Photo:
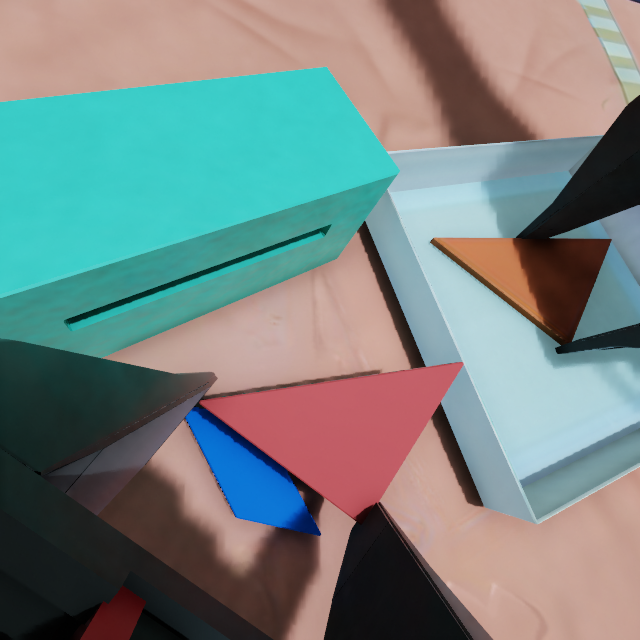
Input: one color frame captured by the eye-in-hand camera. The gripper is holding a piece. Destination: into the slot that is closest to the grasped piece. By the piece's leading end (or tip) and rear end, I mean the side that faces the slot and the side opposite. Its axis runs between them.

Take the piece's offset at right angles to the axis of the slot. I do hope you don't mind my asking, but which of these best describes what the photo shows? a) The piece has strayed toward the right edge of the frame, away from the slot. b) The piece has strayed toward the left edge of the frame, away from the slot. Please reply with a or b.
a
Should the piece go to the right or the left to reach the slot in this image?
The left
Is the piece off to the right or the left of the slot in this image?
The right
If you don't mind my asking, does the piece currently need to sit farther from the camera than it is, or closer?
closer
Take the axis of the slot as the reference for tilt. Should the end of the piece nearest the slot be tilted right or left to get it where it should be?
left
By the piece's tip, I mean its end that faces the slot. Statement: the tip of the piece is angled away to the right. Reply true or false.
true
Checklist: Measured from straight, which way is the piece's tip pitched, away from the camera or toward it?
The tip is pitched 4° toward the camera.
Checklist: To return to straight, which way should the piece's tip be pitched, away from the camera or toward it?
The tip should be pitched 4° away from the camera.
